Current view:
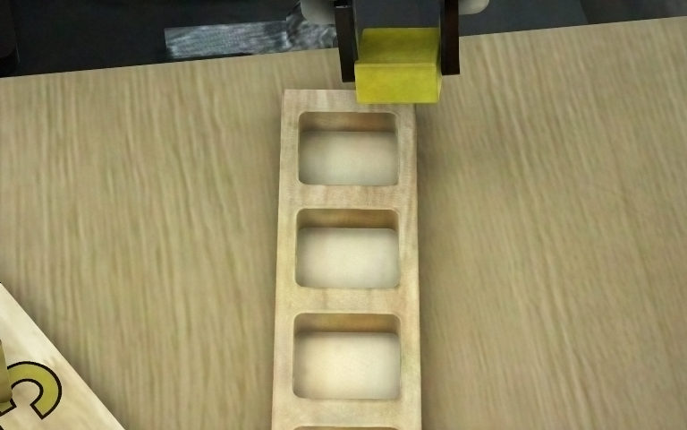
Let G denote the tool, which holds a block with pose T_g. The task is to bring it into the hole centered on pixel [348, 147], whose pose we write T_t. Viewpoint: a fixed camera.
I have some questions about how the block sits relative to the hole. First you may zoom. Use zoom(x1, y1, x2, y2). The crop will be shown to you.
zoom(220, 0, 580, 360)
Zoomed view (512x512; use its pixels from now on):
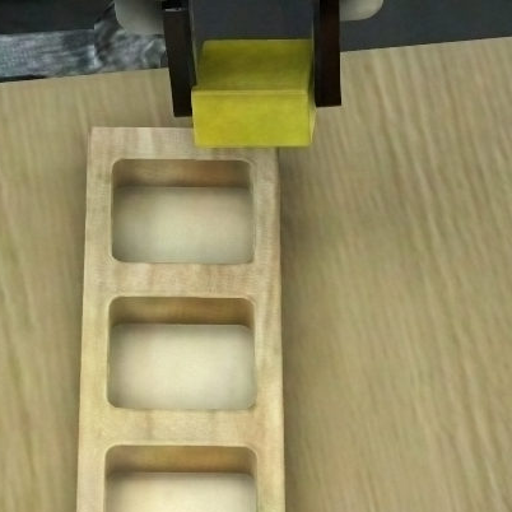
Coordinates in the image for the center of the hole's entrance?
(182, 210)
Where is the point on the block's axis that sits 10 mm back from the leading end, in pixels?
(256, 88)
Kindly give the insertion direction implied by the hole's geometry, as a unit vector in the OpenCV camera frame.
[0.00, 0.64, 0.77]
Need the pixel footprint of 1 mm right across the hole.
3.6
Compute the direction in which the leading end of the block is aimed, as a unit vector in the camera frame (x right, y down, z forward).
[0.08, 0.85, 0.53]
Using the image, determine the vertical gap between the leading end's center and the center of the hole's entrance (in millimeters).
28
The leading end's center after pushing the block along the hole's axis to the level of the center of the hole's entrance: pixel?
(256, 189)
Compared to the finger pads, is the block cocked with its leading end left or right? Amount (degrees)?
0.3° right
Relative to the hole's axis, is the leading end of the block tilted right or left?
right
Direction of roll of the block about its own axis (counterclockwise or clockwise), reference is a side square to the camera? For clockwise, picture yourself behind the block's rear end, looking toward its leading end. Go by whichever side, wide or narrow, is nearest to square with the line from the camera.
clockwise
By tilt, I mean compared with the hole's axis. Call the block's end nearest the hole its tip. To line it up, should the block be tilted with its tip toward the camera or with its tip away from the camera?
Tilt it 18.0° with its tip away from the camera.
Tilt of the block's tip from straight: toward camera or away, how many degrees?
Toward, 18.0°
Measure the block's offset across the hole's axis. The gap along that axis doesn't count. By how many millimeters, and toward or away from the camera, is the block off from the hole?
8 mm away from the camera.
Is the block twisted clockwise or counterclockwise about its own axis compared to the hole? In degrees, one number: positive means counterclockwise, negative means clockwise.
-5.5
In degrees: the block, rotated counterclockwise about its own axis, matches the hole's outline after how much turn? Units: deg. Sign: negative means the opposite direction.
5.5
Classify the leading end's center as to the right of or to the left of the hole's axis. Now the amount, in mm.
20 mm right
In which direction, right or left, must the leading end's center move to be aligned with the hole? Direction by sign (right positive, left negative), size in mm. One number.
-20
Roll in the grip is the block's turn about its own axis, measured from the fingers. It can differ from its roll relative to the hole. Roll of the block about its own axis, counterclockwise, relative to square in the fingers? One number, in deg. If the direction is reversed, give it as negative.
-7.3
